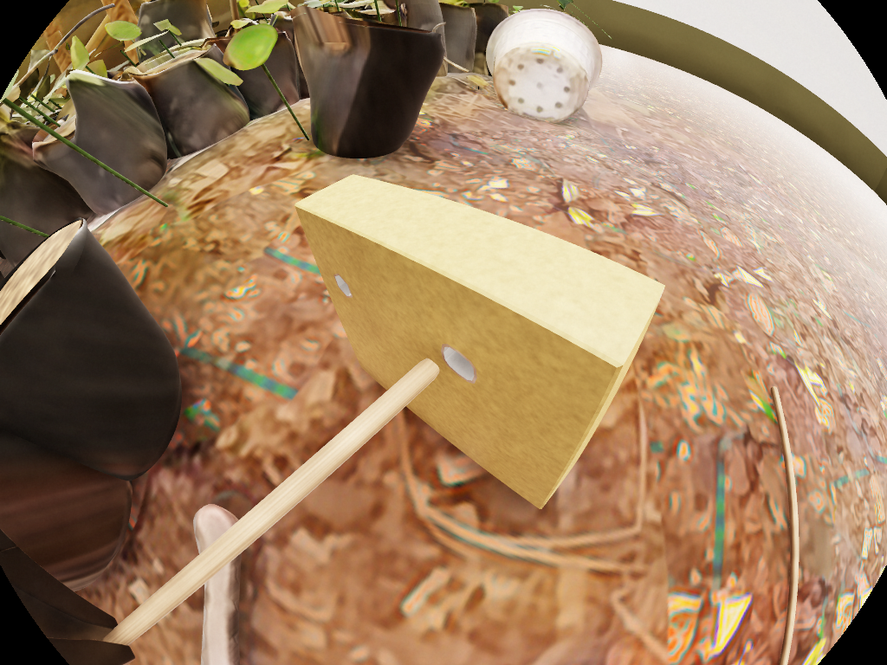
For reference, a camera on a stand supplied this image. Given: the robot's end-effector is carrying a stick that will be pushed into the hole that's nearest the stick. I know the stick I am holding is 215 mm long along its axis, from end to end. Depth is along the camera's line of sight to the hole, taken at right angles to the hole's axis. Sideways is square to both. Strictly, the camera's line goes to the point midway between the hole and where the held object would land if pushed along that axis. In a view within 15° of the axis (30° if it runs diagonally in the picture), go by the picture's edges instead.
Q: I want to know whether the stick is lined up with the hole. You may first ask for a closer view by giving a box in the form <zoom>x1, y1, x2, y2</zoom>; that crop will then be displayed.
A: <zoom>320, 270, 500, 450</zoom>
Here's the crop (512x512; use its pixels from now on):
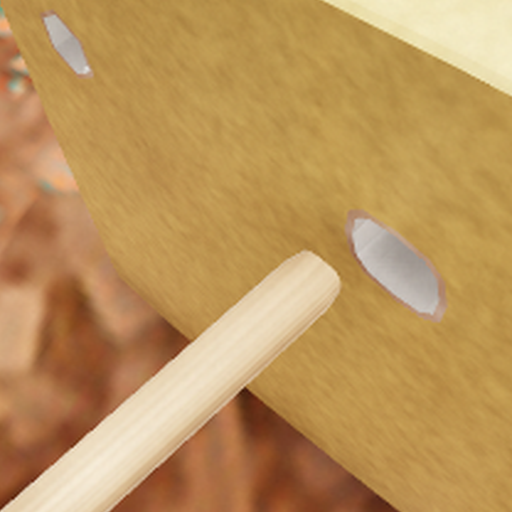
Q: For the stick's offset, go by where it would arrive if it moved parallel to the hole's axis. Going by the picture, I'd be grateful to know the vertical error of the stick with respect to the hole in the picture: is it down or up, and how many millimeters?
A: Up, 4 mm
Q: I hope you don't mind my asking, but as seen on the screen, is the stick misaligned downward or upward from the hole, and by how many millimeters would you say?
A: Upward, 4 mm
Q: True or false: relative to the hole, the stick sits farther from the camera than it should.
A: True
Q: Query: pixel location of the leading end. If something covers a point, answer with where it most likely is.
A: (322, 270)
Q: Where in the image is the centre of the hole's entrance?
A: (394, 266)
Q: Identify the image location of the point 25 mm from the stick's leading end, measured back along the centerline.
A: (100, 470)
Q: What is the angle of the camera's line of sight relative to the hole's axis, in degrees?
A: 65°
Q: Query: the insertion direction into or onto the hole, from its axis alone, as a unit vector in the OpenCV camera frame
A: [0.68, -0.58, 0.44]
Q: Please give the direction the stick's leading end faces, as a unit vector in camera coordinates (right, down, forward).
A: [0.67, -0.59, 0.45]
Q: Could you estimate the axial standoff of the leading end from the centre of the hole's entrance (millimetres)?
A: 4 mm
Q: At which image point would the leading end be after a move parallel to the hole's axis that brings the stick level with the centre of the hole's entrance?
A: (352, 243)
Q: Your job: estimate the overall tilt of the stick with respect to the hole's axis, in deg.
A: 1°
